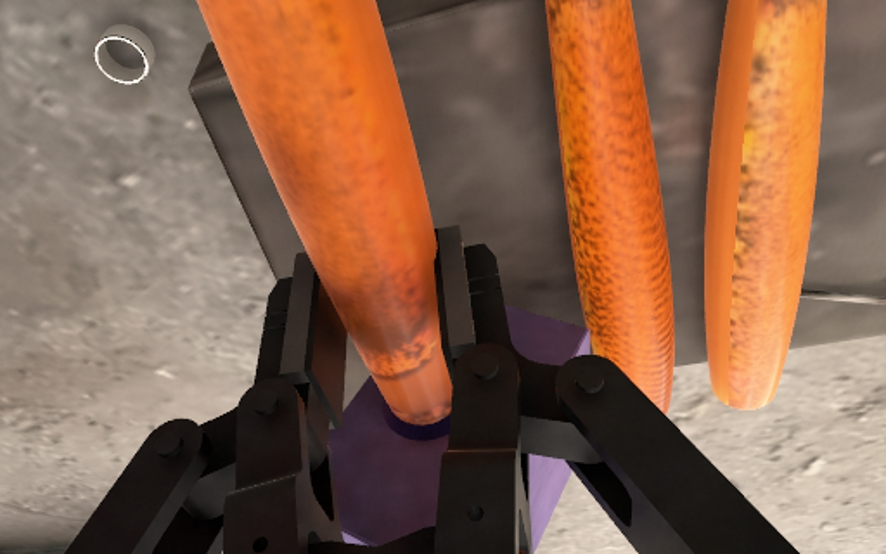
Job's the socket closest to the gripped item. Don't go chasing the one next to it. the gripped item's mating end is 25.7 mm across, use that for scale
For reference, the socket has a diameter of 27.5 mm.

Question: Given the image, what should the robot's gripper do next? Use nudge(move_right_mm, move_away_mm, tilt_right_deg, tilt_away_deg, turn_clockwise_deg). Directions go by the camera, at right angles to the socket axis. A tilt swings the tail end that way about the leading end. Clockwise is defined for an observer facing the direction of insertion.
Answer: nudge(0.0, -2.0, 2, 8, 0)
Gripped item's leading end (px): (425, 392)
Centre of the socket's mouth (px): (427, 400)
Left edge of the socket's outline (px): (382, 413)
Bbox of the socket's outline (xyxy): [382, 364, 473, 440]
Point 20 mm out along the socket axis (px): (415, 358)
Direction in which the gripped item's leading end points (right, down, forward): [0.15, 0.60, 0.78]
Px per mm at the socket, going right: 3.4
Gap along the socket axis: 1.7 mm
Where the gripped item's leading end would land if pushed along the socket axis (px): (426, 395)
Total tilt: 9 degrees
